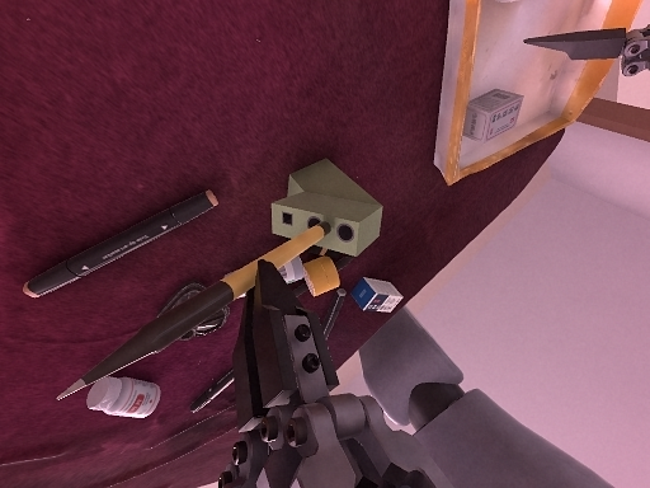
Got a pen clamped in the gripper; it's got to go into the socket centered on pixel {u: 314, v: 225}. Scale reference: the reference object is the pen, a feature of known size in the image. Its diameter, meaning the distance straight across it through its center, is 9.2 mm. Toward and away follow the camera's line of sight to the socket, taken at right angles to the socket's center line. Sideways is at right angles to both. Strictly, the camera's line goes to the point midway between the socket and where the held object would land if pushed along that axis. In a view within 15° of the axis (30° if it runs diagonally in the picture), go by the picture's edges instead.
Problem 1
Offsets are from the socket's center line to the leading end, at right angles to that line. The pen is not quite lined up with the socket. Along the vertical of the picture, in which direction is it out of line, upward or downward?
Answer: Downward
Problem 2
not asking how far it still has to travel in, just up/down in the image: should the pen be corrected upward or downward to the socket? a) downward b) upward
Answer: b
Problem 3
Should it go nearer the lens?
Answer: No
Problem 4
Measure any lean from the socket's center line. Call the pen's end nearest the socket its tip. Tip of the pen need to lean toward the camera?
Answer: Yes
